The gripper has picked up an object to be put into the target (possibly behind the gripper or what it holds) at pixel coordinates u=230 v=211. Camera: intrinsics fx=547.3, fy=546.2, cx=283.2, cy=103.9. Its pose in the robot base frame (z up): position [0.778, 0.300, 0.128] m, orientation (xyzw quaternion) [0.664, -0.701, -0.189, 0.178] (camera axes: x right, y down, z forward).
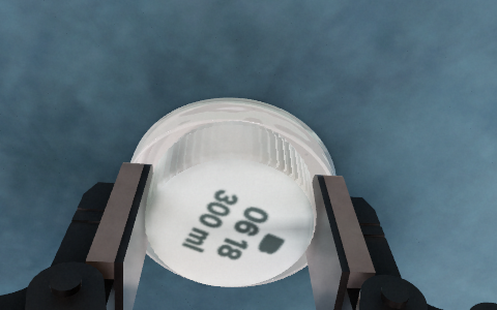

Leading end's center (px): (232, 183)
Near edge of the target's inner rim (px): (242, 122)
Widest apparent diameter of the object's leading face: 150 px
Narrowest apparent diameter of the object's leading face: 119 px
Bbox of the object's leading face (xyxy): [156, 119, 306, 239]
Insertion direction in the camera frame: [0.00, -0.50, 0.86]
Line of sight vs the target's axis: 42°
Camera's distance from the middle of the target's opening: 15.4 cm
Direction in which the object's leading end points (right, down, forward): [-0.07, -0.49, 0.87]
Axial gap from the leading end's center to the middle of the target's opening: 2.4 mm
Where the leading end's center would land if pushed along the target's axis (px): (233, 178)
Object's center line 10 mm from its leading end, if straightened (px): (228, 209)
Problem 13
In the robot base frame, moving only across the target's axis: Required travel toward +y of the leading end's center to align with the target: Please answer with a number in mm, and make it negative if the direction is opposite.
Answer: 1.8
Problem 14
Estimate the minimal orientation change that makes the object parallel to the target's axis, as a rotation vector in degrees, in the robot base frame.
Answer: [-4, -1, 0]
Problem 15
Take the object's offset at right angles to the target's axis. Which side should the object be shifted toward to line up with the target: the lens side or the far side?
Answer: the far side
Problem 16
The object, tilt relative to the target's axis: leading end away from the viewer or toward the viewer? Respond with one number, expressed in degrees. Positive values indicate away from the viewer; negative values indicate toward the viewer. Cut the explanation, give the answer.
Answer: 1
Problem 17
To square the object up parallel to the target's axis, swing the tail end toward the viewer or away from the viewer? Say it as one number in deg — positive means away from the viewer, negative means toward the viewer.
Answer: 1
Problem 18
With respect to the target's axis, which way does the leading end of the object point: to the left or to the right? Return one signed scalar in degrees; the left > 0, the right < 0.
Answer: 4
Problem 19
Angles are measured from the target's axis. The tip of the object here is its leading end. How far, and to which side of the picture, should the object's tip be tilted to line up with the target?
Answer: 4° to the right
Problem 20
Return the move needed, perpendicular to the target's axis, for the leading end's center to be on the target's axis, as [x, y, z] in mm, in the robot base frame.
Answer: [-11.4, 1.8, 0.0]
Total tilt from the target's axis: 4°
